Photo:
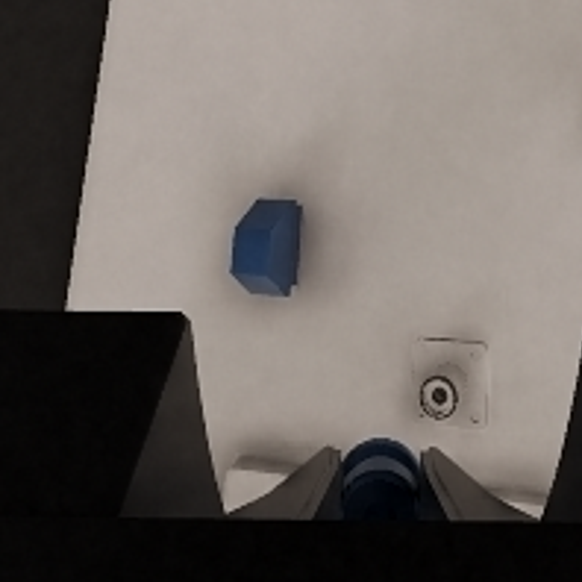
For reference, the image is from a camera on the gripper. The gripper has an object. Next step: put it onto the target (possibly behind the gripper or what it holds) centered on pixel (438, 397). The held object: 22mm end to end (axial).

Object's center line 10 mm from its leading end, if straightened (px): (364, 511)

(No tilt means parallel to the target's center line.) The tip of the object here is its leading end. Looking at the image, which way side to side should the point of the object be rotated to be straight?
Right

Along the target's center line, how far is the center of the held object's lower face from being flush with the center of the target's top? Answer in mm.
Can't tell exactly when looking along the axis: probably 45 to 70 mm. A side view would settle it.
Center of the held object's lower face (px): (380, 490)
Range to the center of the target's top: 24.0 cm

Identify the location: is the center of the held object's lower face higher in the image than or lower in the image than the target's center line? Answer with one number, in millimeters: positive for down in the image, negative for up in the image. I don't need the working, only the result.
+0.3
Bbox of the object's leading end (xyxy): [334, 437, 426, 545]
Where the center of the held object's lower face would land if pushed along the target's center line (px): (445, 399)
